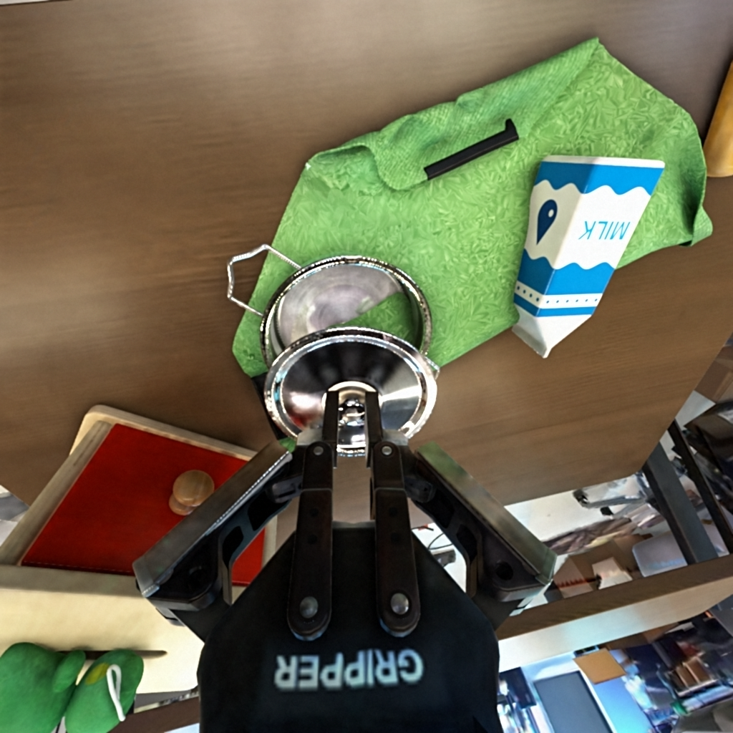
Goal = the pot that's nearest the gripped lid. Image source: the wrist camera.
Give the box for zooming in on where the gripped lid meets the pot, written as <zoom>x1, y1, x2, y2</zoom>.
<zoom>160, 160, 570, 570</zoom>
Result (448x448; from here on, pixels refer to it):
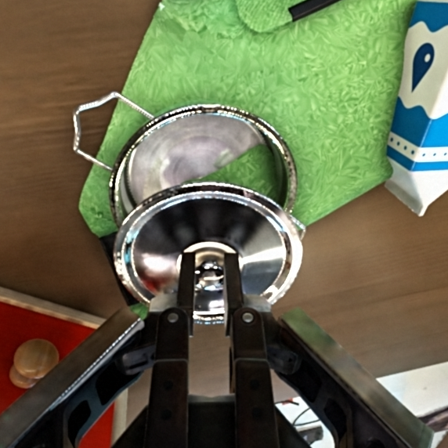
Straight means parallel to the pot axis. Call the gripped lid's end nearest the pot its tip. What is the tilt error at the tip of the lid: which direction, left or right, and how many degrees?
Right, 8°
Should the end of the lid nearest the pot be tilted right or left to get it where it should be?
left
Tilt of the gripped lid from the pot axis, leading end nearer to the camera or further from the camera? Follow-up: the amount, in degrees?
nearer, 1°
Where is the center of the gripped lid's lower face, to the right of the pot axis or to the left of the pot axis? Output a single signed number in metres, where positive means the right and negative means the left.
-0.006
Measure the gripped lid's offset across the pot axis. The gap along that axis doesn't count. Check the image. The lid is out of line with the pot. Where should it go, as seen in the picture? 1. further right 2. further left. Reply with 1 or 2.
1
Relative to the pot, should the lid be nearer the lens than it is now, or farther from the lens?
Nearer
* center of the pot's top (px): (207, 200)
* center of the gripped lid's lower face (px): (209, 261)
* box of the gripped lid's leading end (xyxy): [114, 179, 301, 320]
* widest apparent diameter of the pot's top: 192 px
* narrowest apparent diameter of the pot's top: 166 px
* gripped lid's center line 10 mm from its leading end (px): (209, 274)
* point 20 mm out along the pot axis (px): (213, 222)
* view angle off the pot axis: 31°
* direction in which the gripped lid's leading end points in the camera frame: [-0.04, -0.60, 0.80]
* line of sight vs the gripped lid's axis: 43°
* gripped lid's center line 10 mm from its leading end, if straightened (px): (211, 273)
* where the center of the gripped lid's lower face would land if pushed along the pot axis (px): (206, 246)
